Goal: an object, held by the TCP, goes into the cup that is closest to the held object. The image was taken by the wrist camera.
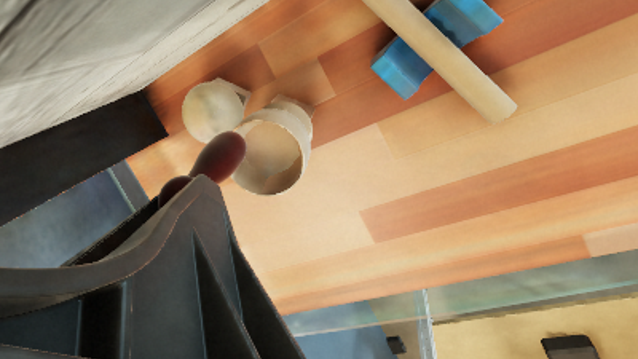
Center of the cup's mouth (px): [262, 159]
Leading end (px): [231, 146]
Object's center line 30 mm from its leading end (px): [211, 167]
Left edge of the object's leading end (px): [215, 144]
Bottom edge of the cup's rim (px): [259, 194]
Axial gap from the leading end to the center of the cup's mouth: 25 mm
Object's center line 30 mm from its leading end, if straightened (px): [210, 168]

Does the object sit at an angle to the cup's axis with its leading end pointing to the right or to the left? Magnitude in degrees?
Left, 1°

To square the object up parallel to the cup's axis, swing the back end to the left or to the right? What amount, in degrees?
Left, 1°

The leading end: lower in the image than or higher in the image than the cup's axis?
Higher

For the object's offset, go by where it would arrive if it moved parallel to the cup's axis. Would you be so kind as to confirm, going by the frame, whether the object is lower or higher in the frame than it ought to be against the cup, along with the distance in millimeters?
Higher, 15 mm
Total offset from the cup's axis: 19 mm
